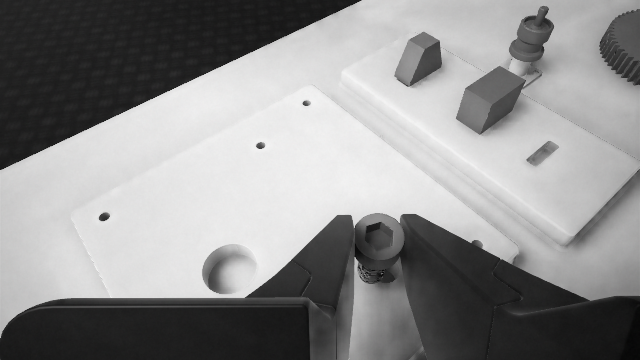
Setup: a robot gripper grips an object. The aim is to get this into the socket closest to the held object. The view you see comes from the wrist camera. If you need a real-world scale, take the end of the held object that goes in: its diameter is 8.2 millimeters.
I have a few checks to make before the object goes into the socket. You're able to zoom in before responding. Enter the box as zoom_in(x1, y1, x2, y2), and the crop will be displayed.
zoom_in(310, 190, 420, 300)
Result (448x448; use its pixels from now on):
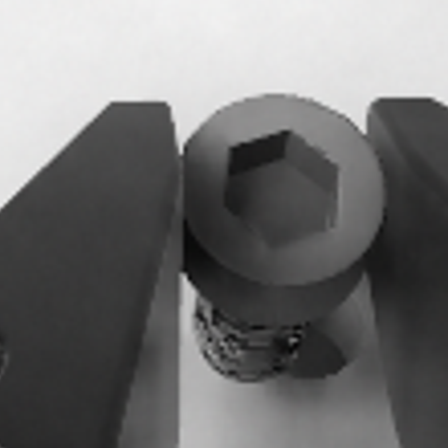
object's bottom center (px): (247, 328)
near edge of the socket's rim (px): (295, 375)
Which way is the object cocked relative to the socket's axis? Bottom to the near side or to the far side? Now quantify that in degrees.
far side, 7 degrees
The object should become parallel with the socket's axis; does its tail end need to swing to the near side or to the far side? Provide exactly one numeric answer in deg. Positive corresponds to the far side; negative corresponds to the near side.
7
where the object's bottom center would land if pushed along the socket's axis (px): (245, 339)
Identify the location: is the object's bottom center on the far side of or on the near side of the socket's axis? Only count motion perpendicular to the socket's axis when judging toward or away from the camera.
near side
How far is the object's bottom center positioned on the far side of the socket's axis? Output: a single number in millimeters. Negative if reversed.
-2.6
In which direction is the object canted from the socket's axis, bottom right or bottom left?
left
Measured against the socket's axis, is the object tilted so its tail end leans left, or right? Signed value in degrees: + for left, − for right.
-2
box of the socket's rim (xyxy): [247, 270, 362, 376]
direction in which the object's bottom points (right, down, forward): [0.03, 0.51, 0.86]
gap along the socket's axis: 2.0 mm
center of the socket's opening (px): (305, 322)
